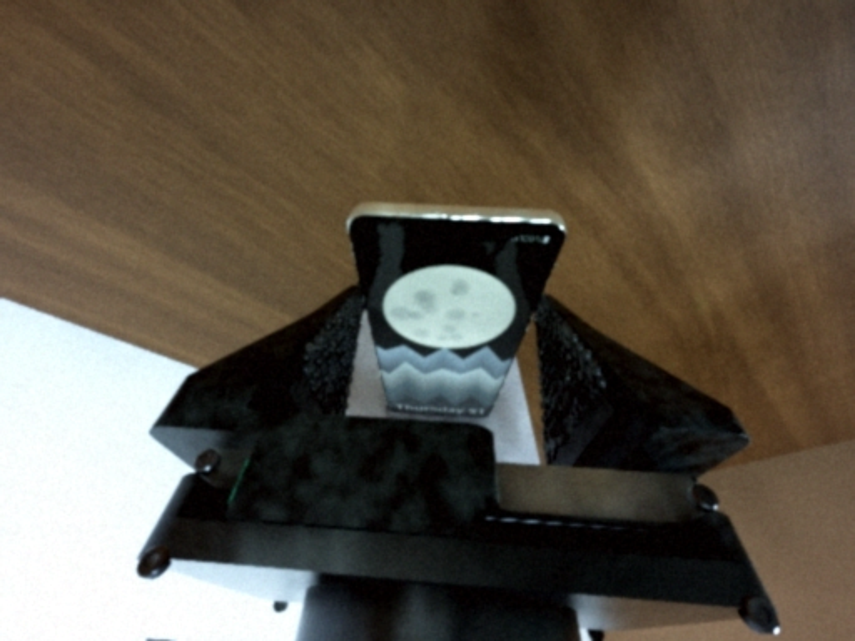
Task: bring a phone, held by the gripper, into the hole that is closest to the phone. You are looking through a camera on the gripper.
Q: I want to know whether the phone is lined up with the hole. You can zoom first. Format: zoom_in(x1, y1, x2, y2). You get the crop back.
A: zoom_in(220, 110, 610, 500)
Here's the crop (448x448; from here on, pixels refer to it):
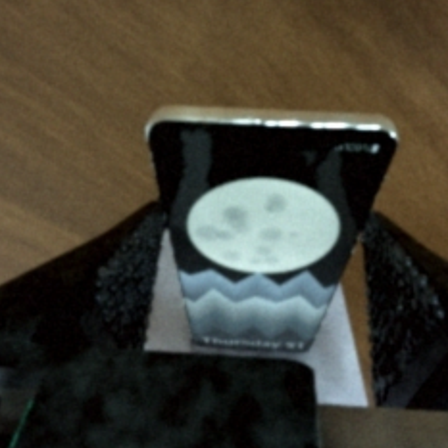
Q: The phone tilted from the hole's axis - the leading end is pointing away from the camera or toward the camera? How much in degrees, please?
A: Away, 6 deg
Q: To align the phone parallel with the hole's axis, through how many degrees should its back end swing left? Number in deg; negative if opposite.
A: 0
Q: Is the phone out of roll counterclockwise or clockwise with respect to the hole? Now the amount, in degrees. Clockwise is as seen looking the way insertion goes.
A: Clockwise, 3 deg
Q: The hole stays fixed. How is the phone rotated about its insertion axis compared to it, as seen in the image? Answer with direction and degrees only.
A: clockwise 3 degrees
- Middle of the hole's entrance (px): [248, 344]
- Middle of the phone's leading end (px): [251, 344]
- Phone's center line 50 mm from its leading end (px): [254, 307]
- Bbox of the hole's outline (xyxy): [188, 337, 308, 352]
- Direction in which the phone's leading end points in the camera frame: [-0.01, 0.60, 0.80]
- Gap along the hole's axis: 0.6 mm
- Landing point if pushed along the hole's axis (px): [250, 345]
